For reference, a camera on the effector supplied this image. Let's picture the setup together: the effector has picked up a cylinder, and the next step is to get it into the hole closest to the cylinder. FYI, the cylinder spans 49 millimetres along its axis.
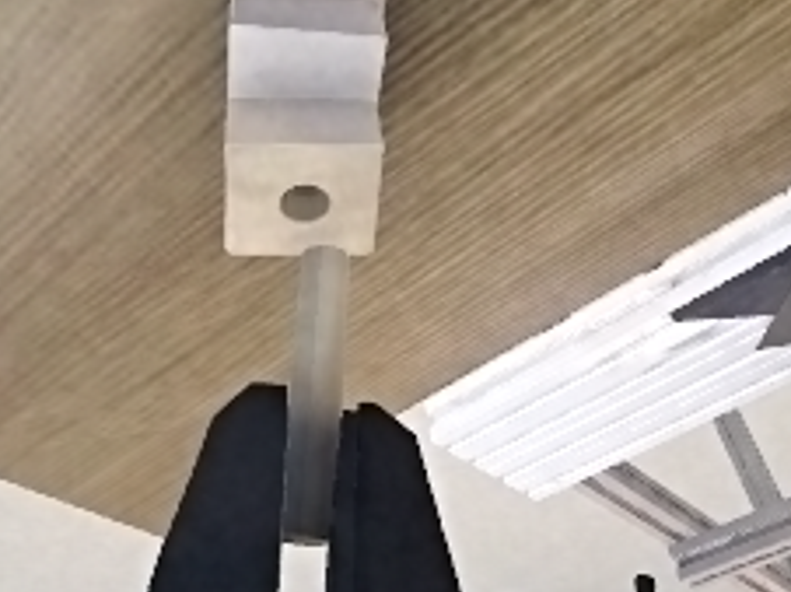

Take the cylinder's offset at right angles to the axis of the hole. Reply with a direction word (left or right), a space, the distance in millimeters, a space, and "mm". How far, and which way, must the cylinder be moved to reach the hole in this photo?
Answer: left 3.4 mm
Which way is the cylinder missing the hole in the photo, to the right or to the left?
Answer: It's missing it to the right.
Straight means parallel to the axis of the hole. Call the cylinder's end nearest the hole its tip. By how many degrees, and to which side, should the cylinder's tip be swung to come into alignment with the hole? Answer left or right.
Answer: 7.1 degrees, left
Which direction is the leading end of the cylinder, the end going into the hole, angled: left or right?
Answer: right
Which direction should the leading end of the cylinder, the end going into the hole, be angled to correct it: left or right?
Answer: left
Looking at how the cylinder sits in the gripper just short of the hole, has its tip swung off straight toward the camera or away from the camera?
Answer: Its tip has swung 16.3° toward the camera.
